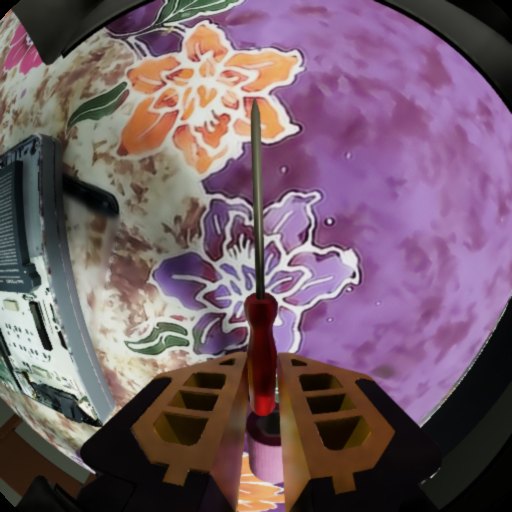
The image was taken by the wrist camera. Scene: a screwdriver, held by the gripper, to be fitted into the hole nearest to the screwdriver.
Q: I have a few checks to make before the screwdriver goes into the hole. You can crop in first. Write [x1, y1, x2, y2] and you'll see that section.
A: [210, 310, 360, 460]
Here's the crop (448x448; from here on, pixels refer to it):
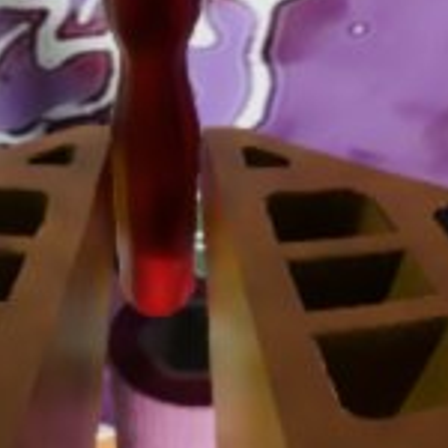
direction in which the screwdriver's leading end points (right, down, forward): [0.03, 0.96, 0.28]
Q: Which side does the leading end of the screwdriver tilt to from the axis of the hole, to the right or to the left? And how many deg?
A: 0°
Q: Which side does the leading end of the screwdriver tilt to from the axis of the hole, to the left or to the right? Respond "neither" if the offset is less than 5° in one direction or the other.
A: neither
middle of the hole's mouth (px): [199, 337]
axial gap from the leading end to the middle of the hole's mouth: 6.1 mm
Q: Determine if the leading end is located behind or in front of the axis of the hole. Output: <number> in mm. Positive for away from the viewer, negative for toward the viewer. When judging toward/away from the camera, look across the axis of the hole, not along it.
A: 2.9
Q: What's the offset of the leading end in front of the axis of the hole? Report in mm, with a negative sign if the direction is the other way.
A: -2.9
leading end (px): [158, 299]
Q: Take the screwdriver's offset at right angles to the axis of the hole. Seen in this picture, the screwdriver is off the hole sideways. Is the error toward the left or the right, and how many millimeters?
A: Toward the left, 6.3 mm
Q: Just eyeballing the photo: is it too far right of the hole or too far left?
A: It's too far left.
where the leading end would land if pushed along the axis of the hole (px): [158, 323]
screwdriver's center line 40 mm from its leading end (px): [153, 97]
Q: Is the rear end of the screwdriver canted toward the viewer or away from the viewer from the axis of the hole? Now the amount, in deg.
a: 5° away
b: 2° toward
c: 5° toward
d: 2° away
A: c
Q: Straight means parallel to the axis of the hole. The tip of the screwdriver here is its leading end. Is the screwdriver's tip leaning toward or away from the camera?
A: It's leaning away from the camera.
